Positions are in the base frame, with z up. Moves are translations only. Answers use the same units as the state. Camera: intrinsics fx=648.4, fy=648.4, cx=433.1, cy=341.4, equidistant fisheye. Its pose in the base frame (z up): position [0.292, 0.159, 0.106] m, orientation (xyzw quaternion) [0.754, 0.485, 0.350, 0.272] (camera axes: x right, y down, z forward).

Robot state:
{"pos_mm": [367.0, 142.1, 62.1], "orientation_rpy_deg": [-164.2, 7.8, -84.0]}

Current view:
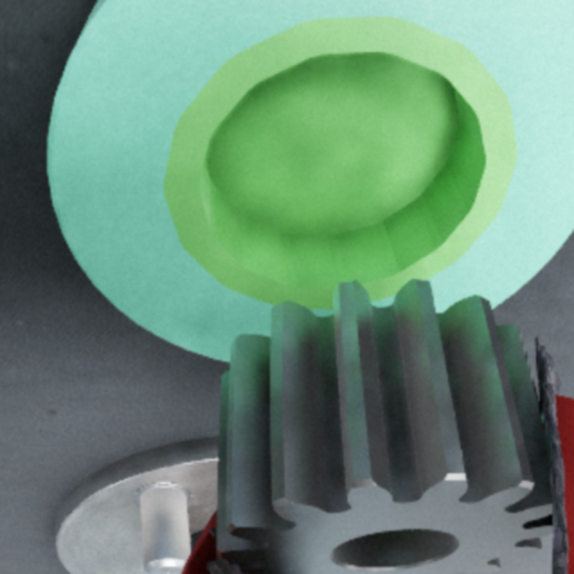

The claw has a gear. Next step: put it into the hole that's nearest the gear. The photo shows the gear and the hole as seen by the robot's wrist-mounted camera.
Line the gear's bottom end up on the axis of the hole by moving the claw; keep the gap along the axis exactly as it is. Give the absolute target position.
[356.7, 147.8, 62.1]
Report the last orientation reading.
[-164.2, 7.8, -84.0]
